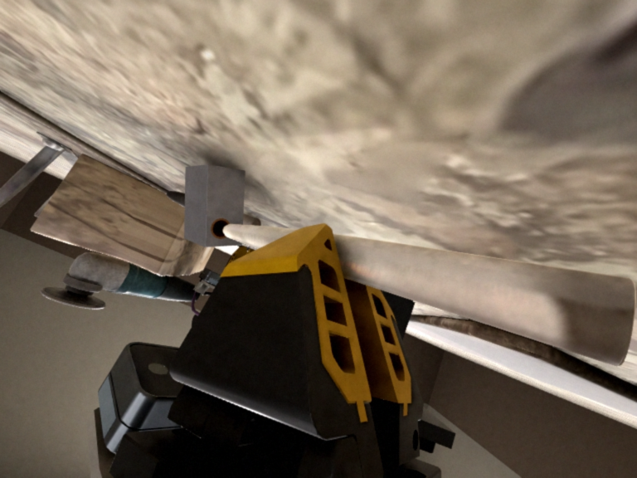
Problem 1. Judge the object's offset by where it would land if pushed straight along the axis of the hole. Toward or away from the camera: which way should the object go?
Away from the camera
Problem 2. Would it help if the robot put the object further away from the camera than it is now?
Yes
